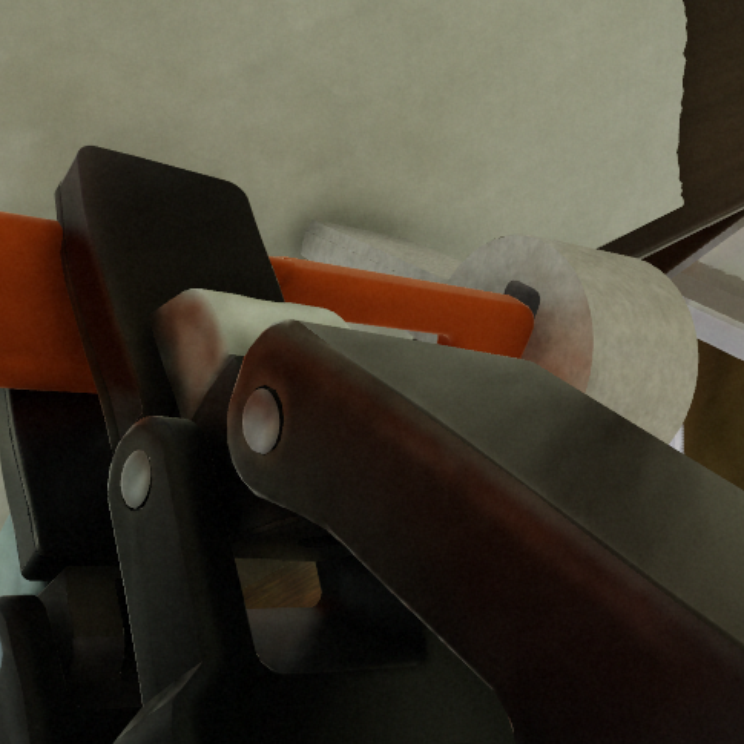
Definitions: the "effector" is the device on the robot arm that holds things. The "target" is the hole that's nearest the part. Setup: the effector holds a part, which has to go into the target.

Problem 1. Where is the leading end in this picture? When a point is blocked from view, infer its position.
[507, 361]
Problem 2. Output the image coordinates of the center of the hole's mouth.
[502, 352]
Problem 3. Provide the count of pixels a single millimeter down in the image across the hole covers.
6.4
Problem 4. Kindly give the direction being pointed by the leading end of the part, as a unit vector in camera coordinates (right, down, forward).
[0.75, 0.07, 0.65]
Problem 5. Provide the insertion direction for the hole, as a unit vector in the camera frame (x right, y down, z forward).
[0.78, 0.09, 0.62]
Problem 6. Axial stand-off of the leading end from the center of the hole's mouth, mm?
1.2 mm
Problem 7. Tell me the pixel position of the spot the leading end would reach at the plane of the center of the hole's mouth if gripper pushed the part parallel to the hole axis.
[513, 362]
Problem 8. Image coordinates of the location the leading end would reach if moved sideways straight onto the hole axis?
[497, 351]
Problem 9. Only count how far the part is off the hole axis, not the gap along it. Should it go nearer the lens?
No
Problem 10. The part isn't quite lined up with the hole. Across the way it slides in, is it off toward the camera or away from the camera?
toward
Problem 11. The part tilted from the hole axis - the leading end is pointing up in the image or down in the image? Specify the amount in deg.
Up, 1°
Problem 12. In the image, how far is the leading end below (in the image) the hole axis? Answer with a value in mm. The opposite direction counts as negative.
1.3
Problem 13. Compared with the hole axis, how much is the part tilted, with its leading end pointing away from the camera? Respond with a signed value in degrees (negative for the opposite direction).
3
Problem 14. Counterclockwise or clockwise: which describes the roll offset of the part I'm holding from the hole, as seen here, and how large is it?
Clockwise, 5°.
